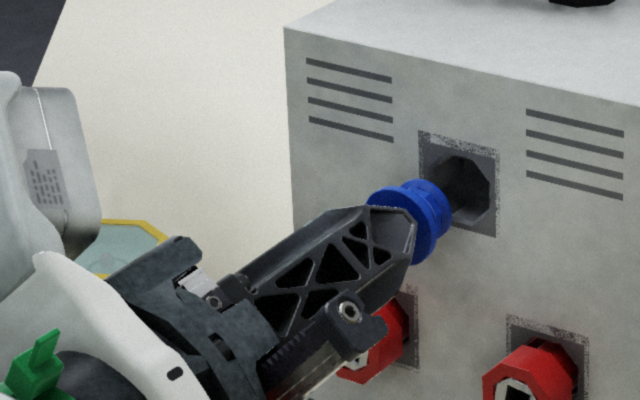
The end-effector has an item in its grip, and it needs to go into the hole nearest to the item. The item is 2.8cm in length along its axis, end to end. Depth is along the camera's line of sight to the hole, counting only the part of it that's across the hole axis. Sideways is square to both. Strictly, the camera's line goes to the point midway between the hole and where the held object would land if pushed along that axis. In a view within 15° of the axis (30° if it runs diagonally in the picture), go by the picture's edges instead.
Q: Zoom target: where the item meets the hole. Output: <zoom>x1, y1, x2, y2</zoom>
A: <zoom>360, 100, 520, 260</zoom>
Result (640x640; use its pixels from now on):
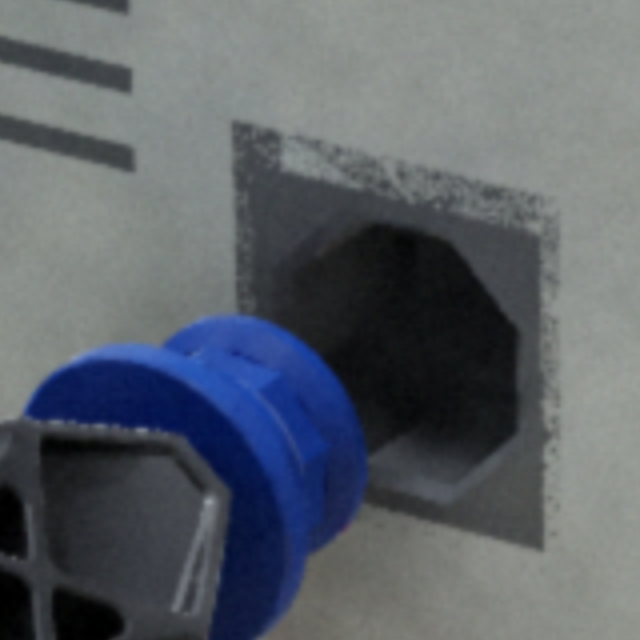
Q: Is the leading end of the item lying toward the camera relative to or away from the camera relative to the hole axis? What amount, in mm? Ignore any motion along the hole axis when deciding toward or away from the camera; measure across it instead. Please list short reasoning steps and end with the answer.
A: Leading end at (274, 423), hole at (398, 354)
Gap along the axis ≈ 7.6 mm
Pushed straight in, it lands at (336, 384)
Its miss has a component of 68.2 px away from the camera
Scale that way ≈ 10.79 px/mm
Offset = 68.2 / 10.79 = 6.3 mm
Answer: Away, 6.3 mm
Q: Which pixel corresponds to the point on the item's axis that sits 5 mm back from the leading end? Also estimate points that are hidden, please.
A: (234, 451)
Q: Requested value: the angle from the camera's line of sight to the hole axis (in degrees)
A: 41°
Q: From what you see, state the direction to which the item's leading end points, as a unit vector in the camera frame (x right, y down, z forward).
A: [0.59, -0.39, 0.71]
